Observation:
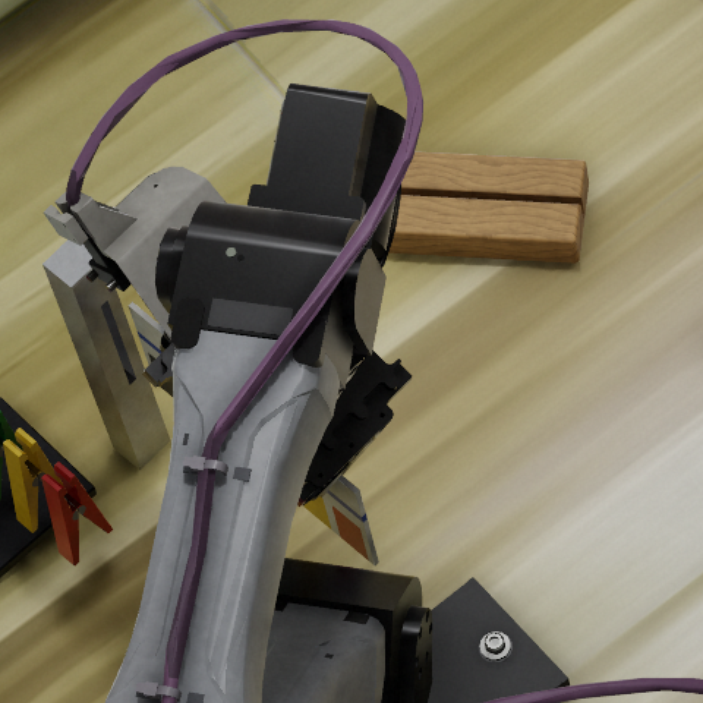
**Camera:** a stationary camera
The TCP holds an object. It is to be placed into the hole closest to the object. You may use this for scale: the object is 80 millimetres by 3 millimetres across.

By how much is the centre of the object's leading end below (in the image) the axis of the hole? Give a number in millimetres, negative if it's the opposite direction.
-7.9
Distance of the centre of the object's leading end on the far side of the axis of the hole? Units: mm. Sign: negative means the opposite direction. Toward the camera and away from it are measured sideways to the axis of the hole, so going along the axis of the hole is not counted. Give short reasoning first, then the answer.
Leading end at (143, 342), hole at (118, 343)
Gap along the axis ≈ 15.9 mm
Pushed straight in, it lands at (120, 323)
Its miss has a component of 10.9 px toward the camera
Scale that way ≈ 0.92 px/mm
Offset = 10.9 / 0.92 = 11.8 mm
So: -11.8
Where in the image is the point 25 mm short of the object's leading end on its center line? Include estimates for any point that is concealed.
(179, 372)
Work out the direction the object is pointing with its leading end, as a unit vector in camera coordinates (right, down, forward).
[-0.71, -0.58, 0.40]
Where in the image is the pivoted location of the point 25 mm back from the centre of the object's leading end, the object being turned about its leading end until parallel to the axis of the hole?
(179, 371)
